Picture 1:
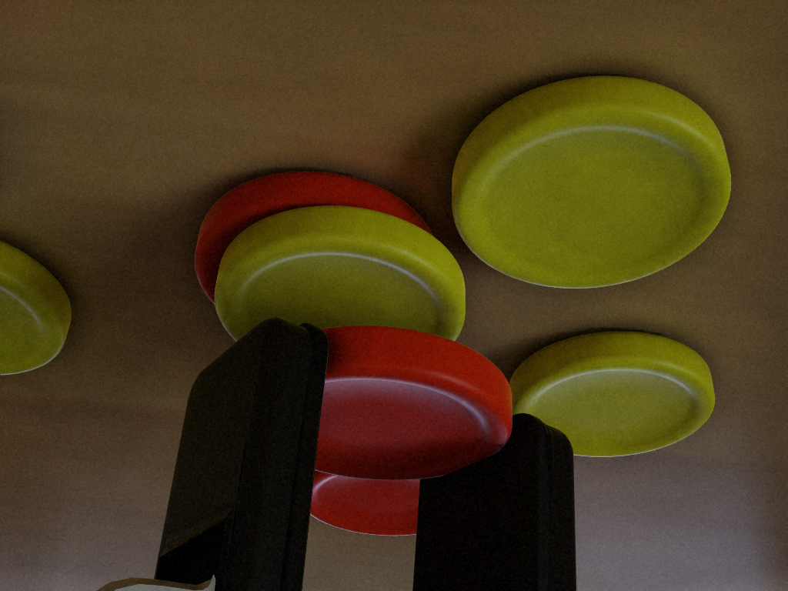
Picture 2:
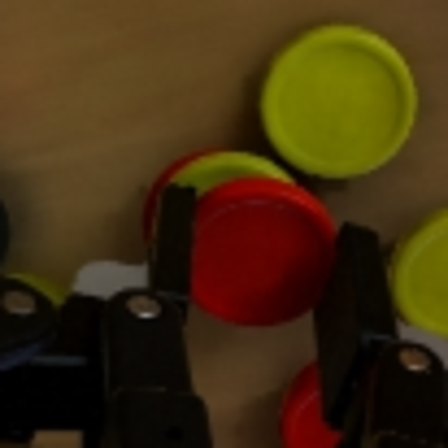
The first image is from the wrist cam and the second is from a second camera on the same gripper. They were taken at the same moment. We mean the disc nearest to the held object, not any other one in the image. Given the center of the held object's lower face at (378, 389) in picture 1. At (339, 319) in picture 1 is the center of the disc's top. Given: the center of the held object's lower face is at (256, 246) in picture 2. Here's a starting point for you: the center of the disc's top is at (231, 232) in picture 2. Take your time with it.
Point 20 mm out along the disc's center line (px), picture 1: (326, 464)
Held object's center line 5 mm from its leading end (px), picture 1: (375, 427)
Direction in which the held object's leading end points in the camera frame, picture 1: [0.05, -0.84, 0.54]
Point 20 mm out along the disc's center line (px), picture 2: (229, 280)
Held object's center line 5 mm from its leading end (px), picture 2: (256, 260)
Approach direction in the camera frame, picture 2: [-0.05, -0.31, 0.95]
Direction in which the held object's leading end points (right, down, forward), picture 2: [-0.06, -0.37, 0.93]
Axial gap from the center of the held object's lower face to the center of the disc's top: 10.0 mm
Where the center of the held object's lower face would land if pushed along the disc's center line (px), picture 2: (256, 224)
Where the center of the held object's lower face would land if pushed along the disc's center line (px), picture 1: (382, 320)
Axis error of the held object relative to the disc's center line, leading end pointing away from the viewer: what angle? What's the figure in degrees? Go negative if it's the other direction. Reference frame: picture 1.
-4
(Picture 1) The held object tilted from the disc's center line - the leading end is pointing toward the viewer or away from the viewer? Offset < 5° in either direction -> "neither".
neither
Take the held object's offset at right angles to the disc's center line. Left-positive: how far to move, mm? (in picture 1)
5.4 mm
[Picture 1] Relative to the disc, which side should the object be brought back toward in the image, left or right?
Left
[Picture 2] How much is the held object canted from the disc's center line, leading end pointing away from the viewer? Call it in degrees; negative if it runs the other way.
-4
